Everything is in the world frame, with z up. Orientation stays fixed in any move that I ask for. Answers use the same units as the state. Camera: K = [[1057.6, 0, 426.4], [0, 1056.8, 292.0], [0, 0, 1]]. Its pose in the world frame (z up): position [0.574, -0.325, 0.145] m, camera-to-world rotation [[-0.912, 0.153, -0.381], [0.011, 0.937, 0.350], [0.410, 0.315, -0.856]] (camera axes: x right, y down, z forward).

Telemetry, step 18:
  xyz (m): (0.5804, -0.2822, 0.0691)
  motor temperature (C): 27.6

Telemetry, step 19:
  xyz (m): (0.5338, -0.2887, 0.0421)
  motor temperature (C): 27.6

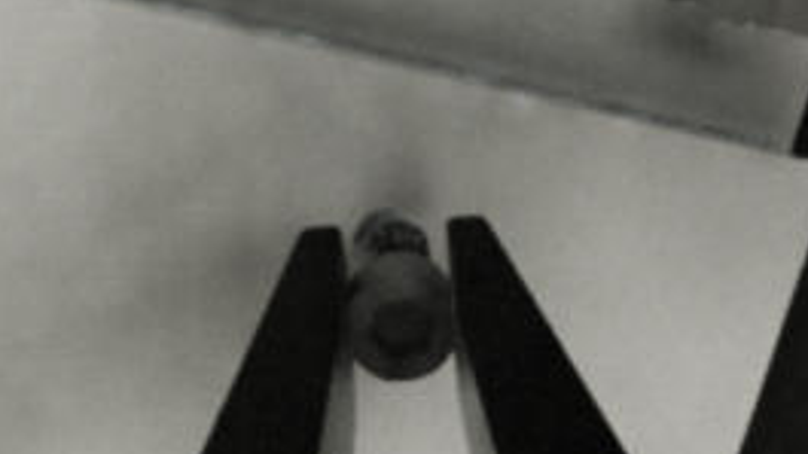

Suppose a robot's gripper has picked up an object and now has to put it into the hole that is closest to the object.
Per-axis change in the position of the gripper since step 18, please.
(-0.0466, -0.0065, -0.0270)

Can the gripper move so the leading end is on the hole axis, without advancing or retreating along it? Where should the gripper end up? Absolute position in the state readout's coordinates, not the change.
(0.5342, -0.2888, 0.0421)

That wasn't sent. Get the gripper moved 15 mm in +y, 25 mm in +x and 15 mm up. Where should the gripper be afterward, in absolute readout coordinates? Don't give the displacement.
(0.5588, -0.2737, 0.0571)
